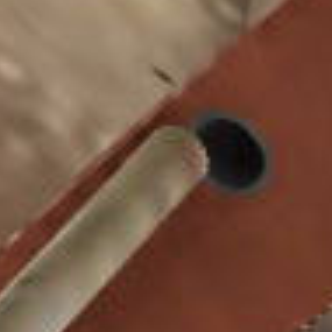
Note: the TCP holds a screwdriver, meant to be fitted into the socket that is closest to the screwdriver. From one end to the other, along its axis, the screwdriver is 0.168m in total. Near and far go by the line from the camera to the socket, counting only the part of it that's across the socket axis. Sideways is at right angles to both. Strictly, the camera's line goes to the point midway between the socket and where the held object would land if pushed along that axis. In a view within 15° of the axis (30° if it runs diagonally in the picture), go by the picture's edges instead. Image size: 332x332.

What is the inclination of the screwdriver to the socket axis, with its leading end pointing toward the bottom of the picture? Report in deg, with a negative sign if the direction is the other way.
-0.8
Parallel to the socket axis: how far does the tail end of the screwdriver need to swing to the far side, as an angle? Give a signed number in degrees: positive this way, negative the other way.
0.9
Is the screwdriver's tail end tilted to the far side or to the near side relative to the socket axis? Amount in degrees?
0.9 degrees to the near side
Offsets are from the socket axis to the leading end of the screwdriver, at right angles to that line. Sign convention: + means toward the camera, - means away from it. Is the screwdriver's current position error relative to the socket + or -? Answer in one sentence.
The error is -.
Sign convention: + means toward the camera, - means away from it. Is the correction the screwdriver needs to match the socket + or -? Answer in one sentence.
The correction is +.
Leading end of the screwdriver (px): [181, 151]
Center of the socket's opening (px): [228, 153]
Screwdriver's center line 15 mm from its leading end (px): [96, 237]
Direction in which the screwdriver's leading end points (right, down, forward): [0.60, -0.56, 0.58]
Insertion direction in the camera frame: [0.61, -0.56, 0.56]
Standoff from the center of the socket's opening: 0.0017 m
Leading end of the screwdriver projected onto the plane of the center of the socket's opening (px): [191, 141]
